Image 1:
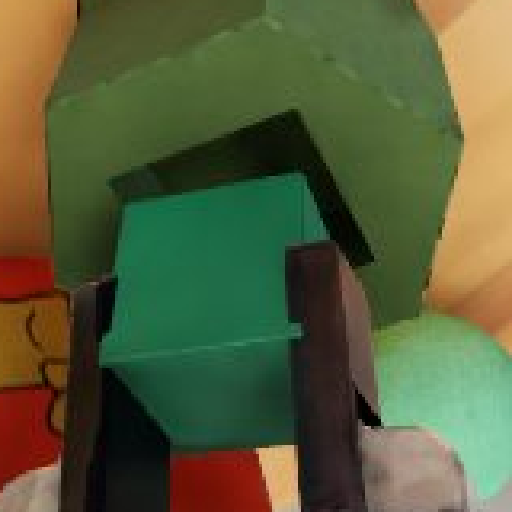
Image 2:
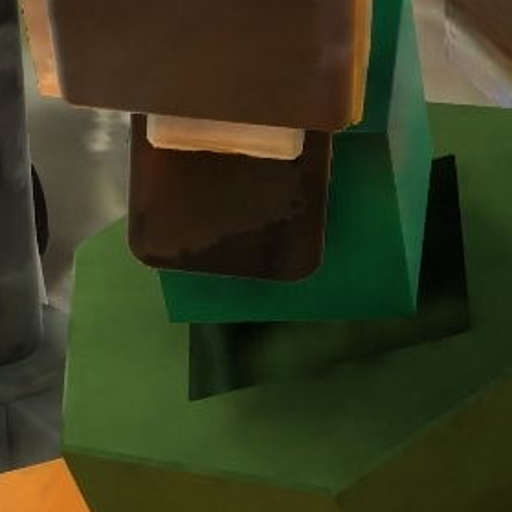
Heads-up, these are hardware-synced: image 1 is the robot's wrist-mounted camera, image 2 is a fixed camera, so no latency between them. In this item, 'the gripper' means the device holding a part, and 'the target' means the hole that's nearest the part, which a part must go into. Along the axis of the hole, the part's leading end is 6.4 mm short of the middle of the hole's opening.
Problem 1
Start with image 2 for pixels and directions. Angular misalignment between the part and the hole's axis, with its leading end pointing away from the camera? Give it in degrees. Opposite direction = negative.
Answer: +7

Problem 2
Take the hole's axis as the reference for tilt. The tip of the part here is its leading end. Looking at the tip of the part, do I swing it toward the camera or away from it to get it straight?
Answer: Toward

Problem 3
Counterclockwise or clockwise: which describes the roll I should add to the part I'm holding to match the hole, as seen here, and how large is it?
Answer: Counterclockwise, 8°.

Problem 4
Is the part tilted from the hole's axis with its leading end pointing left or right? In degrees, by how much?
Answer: 9 degrees left

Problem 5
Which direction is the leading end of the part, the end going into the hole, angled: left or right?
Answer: left

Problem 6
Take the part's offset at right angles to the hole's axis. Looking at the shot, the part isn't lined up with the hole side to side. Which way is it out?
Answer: Left

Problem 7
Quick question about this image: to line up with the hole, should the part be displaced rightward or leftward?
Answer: It should be displaced rightward.

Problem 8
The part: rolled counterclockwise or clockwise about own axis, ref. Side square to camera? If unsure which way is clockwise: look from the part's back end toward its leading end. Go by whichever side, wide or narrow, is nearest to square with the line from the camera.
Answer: Clockwise

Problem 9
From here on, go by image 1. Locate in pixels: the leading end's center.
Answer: [240, 243]

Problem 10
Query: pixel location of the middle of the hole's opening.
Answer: [243, 221]

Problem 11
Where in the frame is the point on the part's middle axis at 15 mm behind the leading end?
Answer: [236, 320]

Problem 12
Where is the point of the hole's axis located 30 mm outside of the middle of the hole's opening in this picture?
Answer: [235, 352]

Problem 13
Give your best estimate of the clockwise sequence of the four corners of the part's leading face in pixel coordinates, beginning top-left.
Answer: [124, 202], [302, 169], [348, 281], [188, 305]

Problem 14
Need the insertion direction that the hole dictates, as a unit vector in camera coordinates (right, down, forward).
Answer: [0.07, -0.58, 0.81]

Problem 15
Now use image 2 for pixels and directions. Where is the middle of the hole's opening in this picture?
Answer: [325, 274]

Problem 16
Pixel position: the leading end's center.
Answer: [303, 236]

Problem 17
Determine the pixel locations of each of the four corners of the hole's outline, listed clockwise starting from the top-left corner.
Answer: [192, 222], [455, 153], [471, 331], [187, 402]

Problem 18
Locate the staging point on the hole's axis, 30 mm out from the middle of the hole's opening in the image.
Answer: [246, 81]

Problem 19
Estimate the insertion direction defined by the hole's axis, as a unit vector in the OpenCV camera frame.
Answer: [0.31, 0.74, 0.60]

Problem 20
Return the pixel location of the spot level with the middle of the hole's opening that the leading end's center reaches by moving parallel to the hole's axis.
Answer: [319, 276]

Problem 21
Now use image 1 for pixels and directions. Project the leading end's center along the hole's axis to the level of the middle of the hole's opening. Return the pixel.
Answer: [241, 218]
